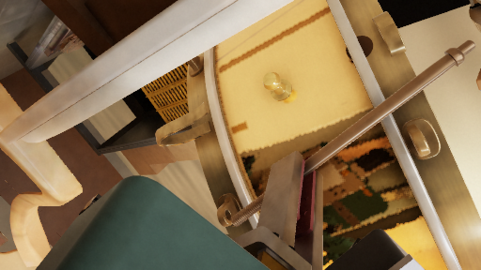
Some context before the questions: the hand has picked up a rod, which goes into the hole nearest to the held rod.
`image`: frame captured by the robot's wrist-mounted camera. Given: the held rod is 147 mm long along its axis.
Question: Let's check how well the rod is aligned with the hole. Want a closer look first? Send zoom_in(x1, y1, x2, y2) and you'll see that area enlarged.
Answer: zoom_in(180, 160, 280, 260)
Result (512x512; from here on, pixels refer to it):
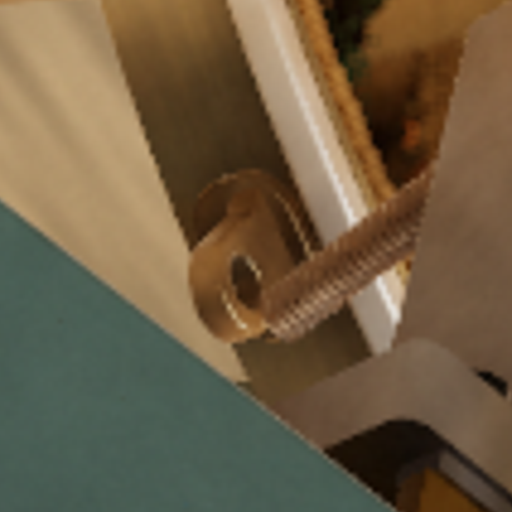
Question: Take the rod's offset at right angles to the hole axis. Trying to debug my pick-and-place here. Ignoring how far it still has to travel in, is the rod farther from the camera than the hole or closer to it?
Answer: Closer
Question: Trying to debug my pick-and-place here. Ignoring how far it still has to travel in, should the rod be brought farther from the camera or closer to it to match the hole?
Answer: Farther
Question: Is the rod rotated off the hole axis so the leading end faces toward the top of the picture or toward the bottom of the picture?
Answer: down
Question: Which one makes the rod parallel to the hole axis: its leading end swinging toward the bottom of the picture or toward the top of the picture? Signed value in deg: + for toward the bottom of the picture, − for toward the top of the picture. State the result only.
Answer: -15
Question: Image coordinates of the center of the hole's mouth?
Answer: [247, 282]
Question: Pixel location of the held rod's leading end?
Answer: [274, 320]
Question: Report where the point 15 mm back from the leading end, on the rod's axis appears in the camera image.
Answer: [371, 247]
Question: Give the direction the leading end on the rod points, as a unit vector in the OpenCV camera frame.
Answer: [-0.72, 0.62, 0.33]
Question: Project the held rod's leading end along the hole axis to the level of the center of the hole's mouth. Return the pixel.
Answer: [228, 337]
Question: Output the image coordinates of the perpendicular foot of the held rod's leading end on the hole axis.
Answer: [291, 265]
